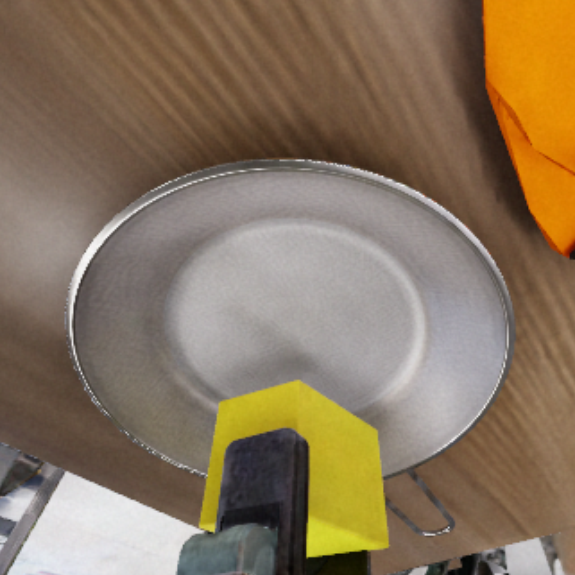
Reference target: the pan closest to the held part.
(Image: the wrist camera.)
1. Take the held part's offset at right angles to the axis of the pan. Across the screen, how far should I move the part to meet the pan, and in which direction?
3.5 mm to the left
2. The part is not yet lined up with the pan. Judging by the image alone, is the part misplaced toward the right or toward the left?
Toward the right
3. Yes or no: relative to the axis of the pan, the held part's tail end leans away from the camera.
Yes
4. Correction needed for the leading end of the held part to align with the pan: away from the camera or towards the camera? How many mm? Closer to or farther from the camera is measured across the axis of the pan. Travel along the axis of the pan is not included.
7.2 mm towards
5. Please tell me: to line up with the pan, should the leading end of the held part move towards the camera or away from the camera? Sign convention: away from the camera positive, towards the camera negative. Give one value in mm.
-7.2
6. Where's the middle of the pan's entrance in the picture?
[292, 387]
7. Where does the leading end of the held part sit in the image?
[302, 416]
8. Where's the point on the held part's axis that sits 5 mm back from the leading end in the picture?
[301, 429]
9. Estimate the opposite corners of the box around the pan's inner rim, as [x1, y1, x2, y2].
[75, 175, 502, 487]
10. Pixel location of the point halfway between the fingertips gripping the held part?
[307, 471]
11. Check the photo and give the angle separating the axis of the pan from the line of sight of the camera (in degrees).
47
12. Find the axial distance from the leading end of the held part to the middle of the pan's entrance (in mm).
6.0
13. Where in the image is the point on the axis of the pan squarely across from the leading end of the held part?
[291, 401]
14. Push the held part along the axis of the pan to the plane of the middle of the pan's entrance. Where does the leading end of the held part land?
[302, 402]
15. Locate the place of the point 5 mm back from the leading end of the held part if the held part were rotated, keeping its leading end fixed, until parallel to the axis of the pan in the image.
[301, 428]
